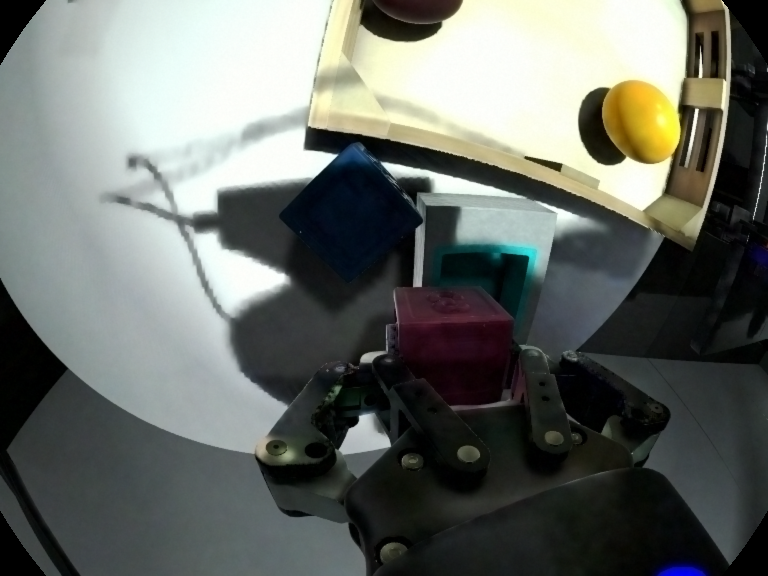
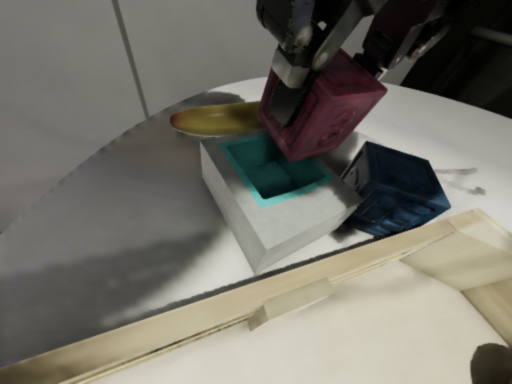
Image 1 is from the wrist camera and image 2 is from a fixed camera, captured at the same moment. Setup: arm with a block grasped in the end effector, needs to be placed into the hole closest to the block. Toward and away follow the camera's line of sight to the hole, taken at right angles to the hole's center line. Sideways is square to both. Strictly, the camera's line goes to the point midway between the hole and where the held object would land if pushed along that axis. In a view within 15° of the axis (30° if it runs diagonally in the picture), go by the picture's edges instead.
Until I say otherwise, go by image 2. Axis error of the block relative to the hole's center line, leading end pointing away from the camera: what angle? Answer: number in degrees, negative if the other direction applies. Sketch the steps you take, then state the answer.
If it were straight, the block would be seen about 61° from end-on
It's seen about 55° from end-on
Its tail end leans 61 - 55 = 6° towards the camera, so its leading end points away from the camera
So: 6

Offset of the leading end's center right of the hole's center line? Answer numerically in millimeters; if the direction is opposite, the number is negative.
8.3

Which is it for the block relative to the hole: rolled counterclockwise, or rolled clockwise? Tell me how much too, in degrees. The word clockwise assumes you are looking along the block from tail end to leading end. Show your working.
Across its leading end, its midline runs from (280, 111) to (315, 156)
Matched to the hole, that would run from (280, 111) to (314, 156)
So it's rolled about 1° counterclockwise
So: 1° counterclockwise

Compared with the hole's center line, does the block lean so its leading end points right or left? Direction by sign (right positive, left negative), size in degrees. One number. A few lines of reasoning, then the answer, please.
Leading end at (296, 132)
50 mm back along its center line: (332, 71)
If it were straight, that would be at (321, 63)
The difference has a component of 11.7 px right
At about 1.61 px/mm, that's 11.7 / 1.61 = 7.3 mm
Its tail end leans asin(7.3 / 50) = 8° that way, so its leading end points left
So: -8

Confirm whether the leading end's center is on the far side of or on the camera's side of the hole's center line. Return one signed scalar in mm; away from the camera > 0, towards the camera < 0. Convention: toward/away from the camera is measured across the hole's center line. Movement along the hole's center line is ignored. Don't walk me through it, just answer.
32.8
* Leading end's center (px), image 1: (436, 326)
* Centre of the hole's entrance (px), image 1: (481, 295)
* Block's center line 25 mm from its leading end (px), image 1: (444, 345)
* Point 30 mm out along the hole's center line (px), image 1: (497, 322)
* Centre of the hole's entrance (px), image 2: (275, 161)
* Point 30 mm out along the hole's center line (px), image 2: (286, 126)
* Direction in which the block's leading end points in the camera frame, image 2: [-0.26, 0.50, 0.83]
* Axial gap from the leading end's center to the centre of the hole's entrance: 9.7 mm
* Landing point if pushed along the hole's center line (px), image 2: (293, 142)
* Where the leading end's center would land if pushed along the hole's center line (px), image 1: (434, 318)
